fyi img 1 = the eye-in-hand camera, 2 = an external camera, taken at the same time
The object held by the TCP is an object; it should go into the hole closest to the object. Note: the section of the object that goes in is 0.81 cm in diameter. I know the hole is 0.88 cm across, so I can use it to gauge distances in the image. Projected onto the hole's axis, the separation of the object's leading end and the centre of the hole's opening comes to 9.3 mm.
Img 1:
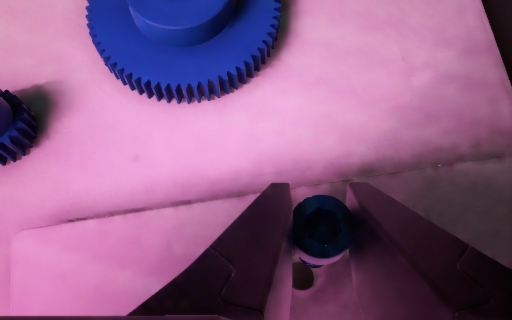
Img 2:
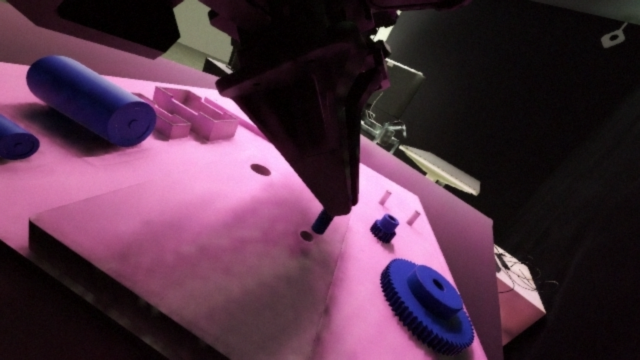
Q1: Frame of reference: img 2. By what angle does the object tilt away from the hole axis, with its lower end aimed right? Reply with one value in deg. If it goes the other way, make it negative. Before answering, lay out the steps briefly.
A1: Lower end at (317, 230)
10 mm back along its center line: (326, 216)
If it were straight, that would be at (325, 217)
The difference has a component of 0.3 px right
At about 1.8 px/mm, that's 0.3 / 1.8 = 0.2 mm
Its top leans asin(0.2 / 10) = 1° that way, so its lower end points left
Answer: -1
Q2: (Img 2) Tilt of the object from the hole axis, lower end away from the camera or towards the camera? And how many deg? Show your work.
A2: If it were straight, the object would be seen about 58° from end-on
It's seen about 60° from end-on
Its top leans 60 - 58 = 2° away from the camera, so its lower end points towards the camera
Answer: towards, 2 deg
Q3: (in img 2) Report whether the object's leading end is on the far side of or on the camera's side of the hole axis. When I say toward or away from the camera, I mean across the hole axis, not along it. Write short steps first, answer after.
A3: Lower end at (317, 230), hole at (307, 236)
Gap along the axis ≈ 9.3 mm
Pushed straight in, it lands at (310, 241)
Its miss has a component of 3.0 px towards the camera
Scale that way ≈ 0.98 px/mm
Offset = 3.0 / 0.98 = 3.1 mm
Answer: camera's side
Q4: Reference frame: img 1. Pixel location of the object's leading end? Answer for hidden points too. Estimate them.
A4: (314, 251)
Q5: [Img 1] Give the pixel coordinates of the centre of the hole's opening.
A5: (301, 272)
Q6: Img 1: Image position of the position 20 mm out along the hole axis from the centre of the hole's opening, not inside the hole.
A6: (307, 260)
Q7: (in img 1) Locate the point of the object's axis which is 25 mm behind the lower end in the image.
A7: (321, 229)
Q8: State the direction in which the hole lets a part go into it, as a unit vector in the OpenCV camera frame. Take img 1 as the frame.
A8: [0.01, 0.33, 0.94]
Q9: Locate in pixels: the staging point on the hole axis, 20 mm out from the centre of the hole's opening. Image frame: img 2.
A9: (322, 210)
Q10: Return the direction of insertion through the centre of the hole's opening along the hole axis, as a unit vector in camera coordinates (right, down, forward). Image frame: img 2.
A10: [-0.46, 0.81, 0.36]
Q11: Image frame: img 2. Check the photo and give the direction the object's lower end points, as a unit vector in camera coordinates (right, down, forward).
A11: [-0.48, 0.81, 0.33]
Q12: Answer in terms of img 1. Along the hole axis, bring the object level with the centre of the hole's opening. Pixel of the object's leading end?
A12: (310, 257)
